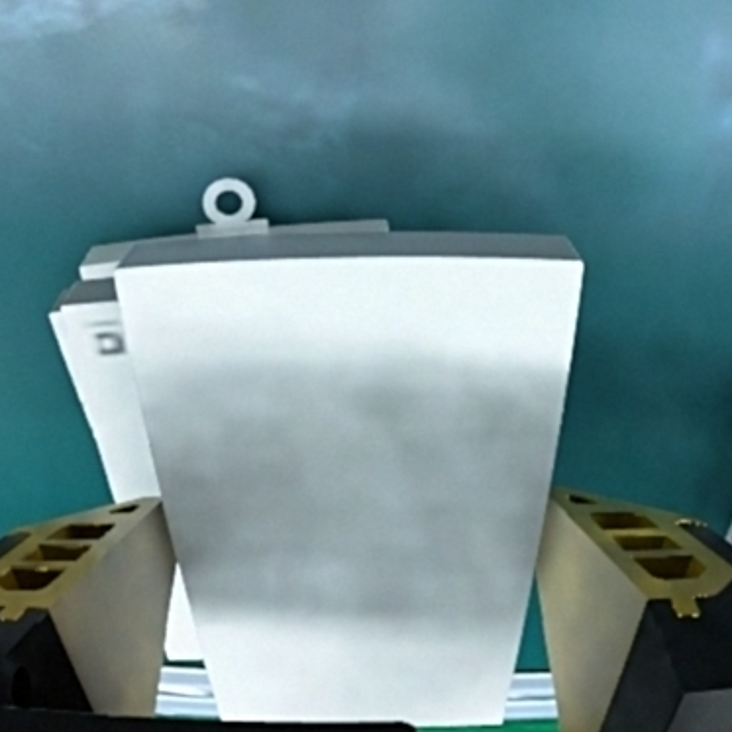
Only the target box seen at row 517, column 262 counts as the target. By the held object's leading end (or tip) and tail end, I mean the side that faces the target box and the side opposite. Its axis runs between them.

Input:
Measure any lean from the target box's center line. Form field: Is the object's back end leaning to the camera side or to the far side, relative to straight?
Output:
The back end leans 4° to the camera side.
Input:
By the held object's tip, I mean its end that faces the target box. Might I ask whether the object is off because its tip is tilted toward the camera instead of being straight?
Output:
No
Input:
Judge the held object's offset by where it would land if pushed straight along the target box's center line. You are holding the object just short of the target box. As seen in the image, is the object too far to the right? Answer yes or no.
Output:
Yes
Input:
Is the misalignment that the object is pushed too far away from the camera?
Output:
No
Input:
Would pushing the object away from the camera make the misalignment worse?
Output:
No
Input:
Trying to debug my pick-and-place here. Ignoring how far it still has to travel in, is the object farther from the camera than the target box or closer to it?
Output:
Closer
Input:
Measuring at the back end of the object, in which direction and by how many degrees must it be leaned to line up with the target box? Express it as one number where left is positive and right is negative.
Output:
-4°
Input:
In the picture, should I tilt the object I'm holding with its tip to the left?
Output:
Yes
